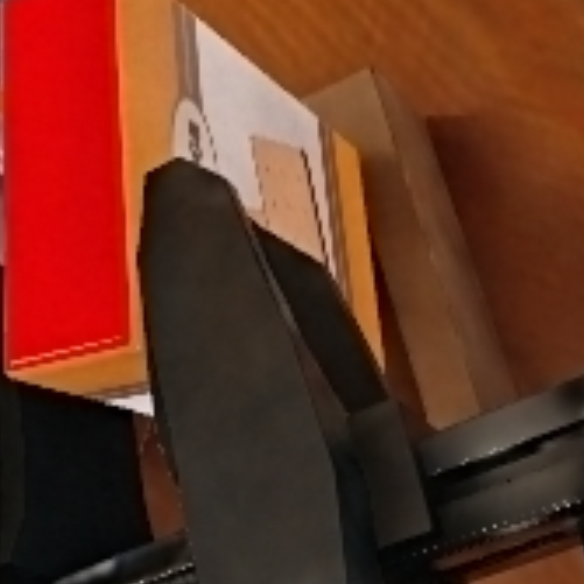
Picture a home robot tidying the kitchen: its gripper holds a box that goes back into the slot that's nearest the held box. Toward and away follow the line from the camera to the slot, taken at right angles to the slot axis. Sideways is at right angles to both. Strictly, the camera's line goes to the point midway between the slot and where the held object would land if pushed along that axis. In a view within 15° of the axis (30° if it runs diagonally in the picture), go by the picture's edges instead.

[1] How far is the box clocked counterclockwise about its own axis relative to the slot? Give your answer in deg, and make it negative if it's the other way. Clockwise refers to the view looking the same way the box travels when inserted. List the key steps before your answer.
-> Across its leading end, its midline runs from [312, 162] to [344, 444]
Matched to the slot, that would run from [292, 169] to [366, 438]
So it's rolled about 9° clockwise
Answer: -9

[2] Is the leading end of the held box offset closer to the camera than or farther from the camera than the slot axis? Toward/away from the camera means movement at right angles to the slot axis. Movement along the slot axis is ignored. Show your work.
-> Leading end at [327, 297], slot at [324, 293]
Gap along the axis ≈ 2.8 mm
Pushed straight in, it lands at [334, 300]
Its miss has a component of 11.7 px closer to the camera
Scale that way ≈ 5.46 px/mm
Offset = 11.7 / 5.46 = 2.1 mm
Answer: Closer

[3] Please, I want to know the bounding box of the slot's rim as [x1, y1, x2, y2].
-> [234, 133, 429, 464]

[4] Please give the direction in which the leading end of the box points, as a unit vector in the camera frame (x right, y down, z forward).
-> [0.49, 0.27, 0.83]

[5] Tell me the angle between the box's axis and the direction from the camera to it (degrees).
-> 27°

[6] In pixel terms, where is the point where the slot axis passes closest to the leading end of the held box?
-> [317, 290]
